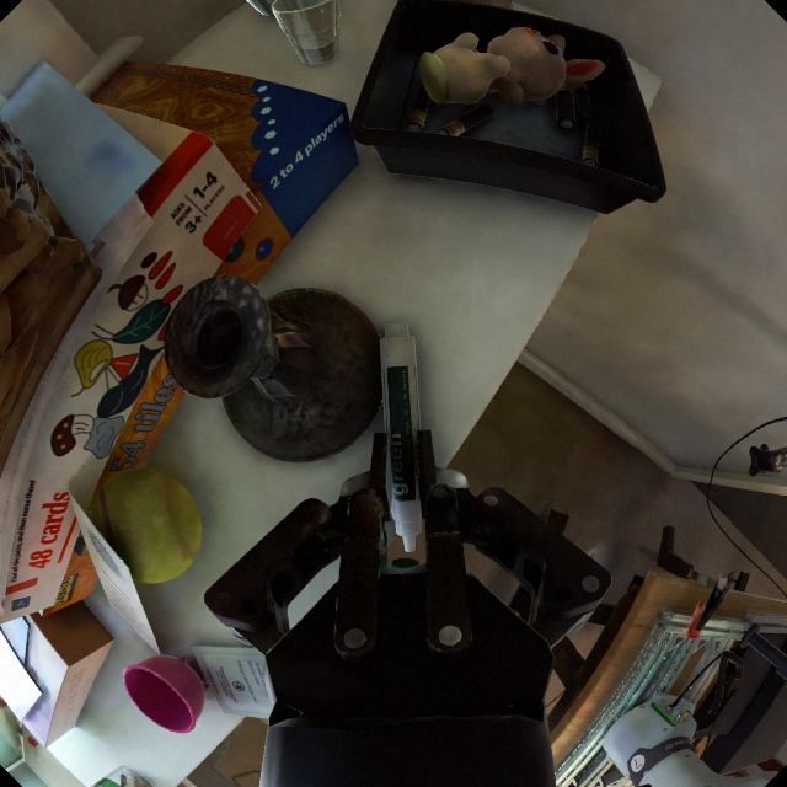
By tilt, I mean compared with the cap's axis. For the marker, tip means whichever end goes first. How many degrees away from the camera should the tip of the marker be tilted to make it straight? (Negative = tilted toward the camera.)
-3.8°
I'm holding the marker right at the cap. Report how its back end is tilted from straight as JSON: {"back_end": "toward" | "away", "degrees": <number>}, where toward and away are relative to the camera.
{"back_end": "toward", "degrees": 3.8}
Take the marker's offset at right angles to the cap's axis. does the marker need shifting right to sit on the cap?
no
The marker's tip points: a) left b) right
b
